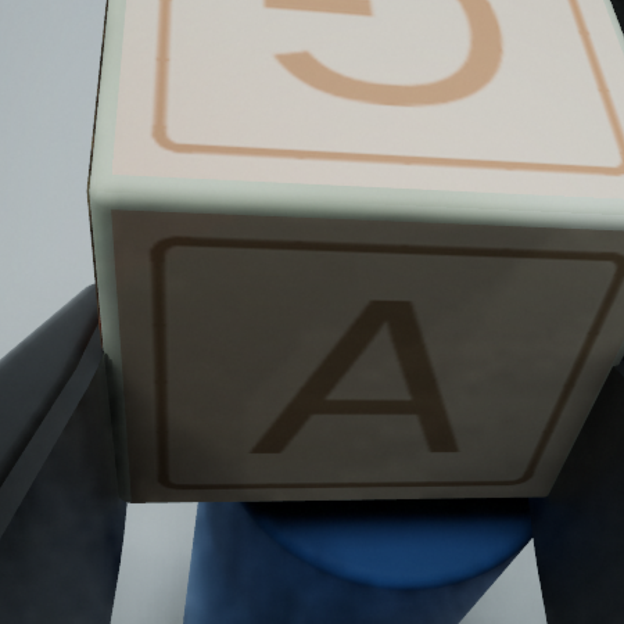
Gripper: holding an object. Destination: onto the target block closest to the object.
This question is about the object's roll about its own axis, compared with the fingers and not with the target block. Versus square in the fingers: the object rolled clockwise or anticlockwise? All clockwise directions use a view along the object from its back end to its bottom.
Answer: anticlockwise
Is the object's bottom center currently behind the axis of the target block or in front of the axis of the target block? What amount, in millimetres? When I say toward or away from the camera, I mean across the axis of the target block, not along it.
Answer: behind, 1.0 mm
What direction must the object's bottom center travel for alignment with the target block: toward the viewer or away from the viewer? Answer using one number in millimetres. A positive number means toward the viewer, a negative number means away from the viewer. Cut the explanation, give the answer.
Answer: 1.0
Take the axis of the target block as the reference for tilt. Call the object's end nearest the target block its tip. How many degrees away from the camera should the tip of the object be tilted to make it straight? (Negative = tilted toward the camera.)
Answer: 7°
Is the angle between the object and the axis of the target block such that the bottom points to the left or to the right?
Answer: right
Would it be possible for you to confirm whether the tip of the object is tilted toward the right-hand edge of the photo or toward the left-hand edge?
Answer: It is tilted toward the right-hand edge.
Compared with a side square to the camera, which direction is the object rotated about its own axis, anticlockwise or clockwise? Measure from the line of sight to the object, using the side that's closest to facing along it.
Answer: anticlockwise
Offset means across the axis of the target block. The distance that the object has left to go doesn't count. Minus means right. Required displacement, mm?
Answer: -6.4 mm
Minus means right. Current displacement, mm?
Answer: 6.4 mm
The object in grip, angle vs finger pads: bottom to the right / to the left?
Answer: left
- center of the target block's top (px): (398, 404)
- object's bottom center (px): (330, 342)
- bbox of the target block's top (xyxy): [210, 253, 573, 587]
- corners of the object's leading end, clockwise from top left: (131, 202), (491, 216), (556, 504), (113, 513)
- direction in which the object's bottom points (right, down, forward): [-0.18, 0.64, 0.75]
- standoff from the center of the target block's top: 3.6 mm
